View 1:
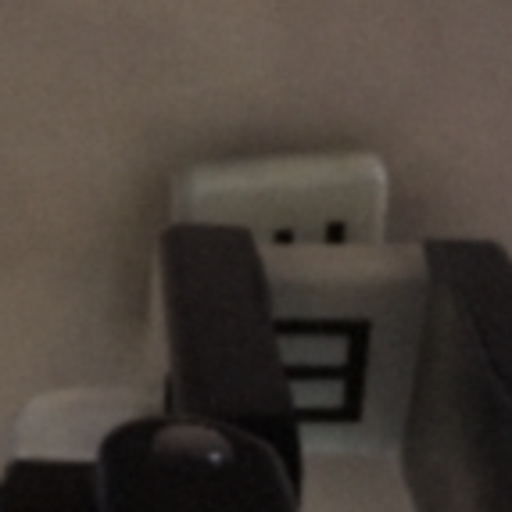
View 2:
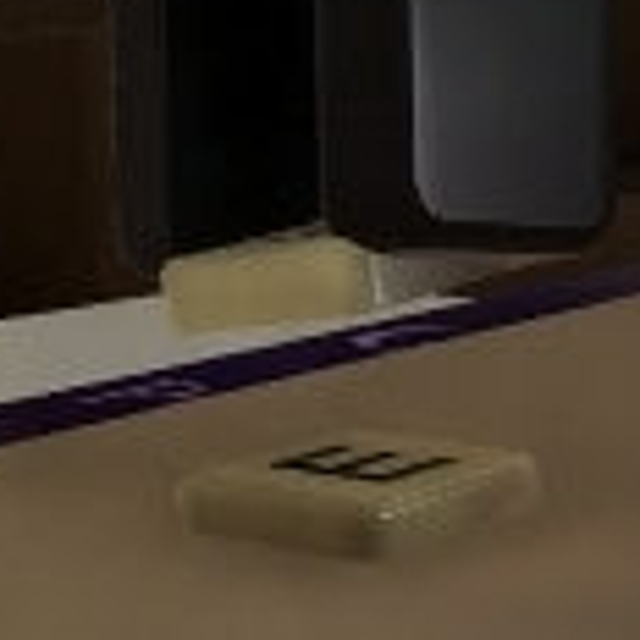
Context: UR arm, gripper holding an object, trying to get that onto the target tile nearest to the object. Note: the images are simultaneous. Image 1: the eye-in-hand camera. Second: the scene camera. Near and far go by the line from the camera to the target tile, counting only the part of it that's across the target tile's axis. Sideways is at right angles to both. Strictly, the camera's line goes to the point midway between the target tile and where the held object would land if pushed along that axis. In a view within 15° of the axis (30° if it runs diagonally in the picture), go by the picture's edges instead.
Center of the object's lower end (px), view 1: [311, 333]
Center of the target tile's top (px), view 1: [281, 267]
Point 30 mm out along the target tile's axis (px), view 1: [371, 470]
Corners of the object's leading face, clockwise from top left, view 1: [204, 242], [434, 242], [413, 419], [195, 418]
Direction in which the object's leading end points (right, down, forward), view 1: [0.02, -0.52, 0.86]
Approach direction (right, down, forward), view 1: [-0.11, -0.46, 0.88]
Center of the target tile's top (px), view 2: [356, 463]
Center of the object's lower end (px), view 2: [353, 298]
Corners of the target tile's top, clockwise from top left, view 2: [165, 475], [346, 426], [548, 452], [367, 508]
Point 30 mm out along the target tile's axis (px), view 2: [340, 10]
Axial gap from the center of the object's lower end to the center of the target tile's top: 11 mm
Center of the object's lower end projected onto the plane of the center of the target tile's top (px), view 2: [359, 462]
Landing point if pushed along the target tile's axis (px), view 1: [280, 263]

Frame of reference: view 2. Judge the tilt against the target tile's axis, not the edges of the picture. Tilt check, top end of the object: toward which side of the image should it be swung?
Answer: Right

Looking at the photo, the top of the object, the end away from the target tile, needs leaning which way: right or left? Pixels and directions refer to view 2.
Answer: right

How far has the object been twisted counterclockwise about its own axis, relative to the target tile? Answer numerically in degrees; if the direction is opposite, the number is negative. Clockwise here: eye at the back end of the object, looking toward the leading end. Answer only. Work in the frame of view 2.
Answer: 0

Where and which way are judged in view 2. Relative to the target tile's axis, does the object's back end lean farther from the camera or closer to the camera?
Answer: Farther

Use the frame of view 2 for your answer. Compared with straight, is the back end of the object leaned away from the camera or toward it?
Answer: Away from the camera

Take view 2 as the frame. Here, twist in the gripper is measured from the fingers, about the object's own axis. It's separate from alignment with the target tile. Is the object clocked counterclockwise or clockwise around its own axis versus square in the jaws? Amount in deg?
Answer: 3° counterclockwise

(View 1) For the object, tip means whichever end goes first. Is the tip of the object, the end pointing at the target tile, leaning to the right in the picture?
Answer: Yes
